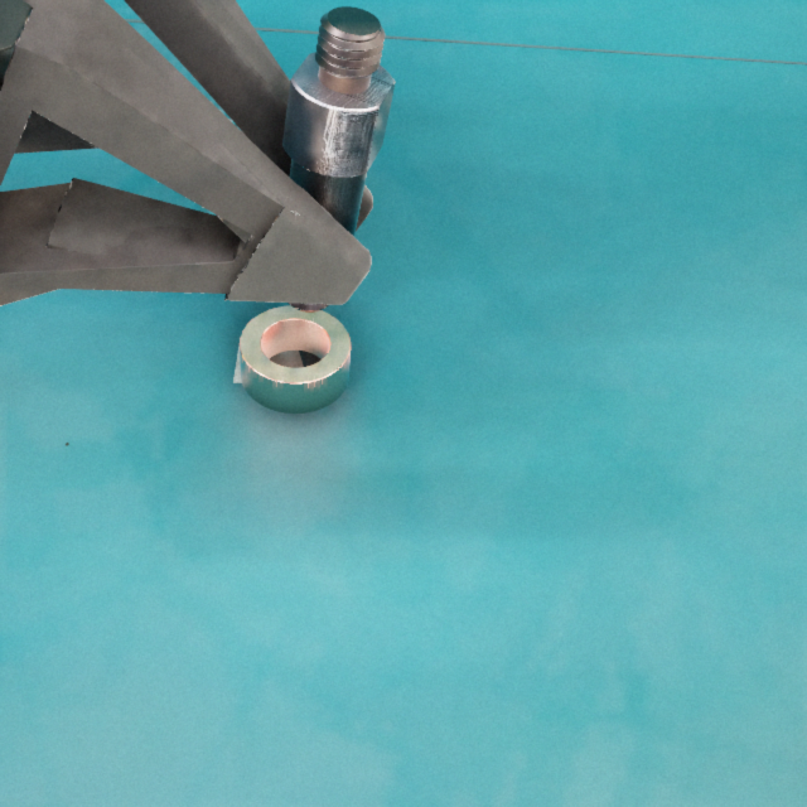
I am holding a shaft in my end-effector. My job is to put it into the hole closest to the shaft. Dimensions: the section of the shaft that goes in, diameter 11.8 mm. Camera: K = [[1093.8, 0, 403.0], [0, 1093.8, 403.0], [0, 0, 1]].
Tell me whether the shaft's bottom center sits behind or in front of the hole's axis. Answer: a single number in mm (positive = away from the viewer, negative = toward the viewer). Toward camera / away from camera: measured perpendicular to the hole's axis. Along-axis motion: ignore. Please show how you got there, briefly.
Bottom at (305,297), hole at (295,342)
Gap along the axis ≈ 10.4 mm
Pushed straight in, it lands at (305,331)
Its miss has a component of 11.3 px away from the viewer
Scale that way ≈ 3.1 px/mm
Offset = 11.3 / 3.1 = 3.6 mm
=> 3.6

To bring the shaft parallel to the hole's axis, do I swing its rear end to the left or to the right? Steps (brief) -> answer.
Bottom at (305,297)
50 mm back along its center line: (338,102)
If it were straight, that would be at (309,98)
The difference has a component of 29.0 px to the right
At about 5.37 px/mm, that's 29.0 / 5.37 = 5.4 mm
Its rear end leans asin(5.4 / 50) = 6° that way, so its bottom points to the left
=> left

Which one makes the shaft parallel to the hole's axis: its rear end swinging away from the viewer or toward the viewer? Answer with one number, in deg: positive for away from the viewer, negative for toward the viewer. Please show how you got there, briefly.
Bottom at (305,297)
50 mm back along its center line: (338,102)
If it were straight, that would be at (309,98)
The difference has a component of 0.9 px toward the viewer
At about 2.97 px/mm, that's 0.9 / 2.97 = 0.3 mm
Its rear end leans asin(0.3 / 50) = 0° that way
=> 0

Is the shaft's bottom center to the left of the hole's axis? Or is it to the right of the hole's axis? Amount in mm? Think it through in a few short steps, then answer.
Bottom at (305,297), hole at (295,342)
Gap along the axis ≈ 10.4 mm
Pushed straight in, it lands at (305,331)
Its miss has a component of 9.8 px to the right
Scale that way ≈ 4.44 px/mm
Offset = 9.8 / 4.44 = 2.2 mm
=> 2.2 mm right
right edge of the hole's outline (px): (329,343)
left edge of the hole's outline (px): (260,342)
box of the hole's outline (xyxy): [260, 319, 329, 367]
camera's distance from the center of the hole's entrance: 24.7 cm
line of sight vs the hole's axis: 45°
